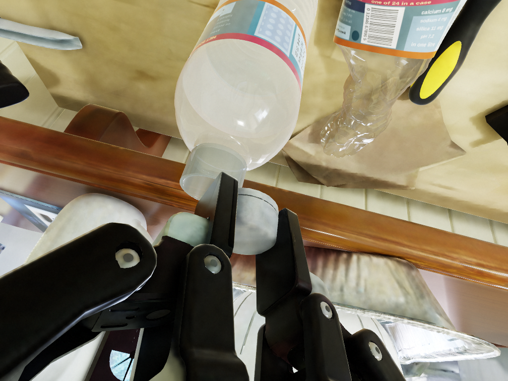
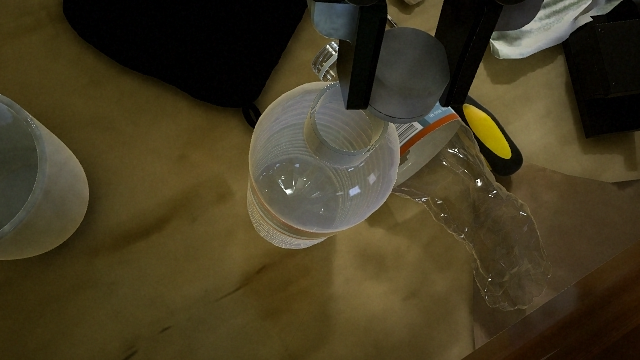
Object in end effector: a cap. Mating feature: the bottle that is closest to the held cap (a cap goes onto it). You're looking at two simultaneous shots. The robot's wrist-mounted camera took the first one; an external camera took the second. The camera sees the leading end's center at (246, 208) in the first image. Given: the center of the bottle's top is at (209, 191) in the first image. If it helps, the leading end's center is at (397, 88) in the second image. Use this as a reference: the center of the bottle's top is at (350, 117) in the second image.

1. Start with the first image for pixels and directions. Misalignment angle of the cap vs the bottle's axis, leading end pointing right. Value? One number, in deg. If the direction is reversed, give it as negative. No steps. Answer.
-2

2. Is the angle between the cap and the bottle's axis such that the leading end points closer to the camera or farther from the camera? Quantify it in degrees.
farther, 11 deg

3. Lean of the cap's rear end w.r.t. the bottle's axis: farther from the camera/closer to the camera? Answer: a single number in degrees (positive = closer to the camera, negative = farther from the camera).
11
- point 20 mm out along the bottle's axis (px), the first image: (194, 235)
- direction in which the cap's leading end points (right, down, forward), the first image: [0.12, -0.75, 0.65]
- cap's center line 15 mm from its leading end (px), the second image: (409, 60)
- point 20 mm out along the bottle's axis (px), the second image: (365, 94)
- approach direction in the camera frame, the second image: [-0.15, 0.19, 0.97]
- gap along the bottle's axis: 3.5 mm
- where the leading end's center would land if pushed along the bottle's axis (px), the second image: (393, 92)
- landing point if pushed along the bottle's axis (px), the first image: (248, 200)
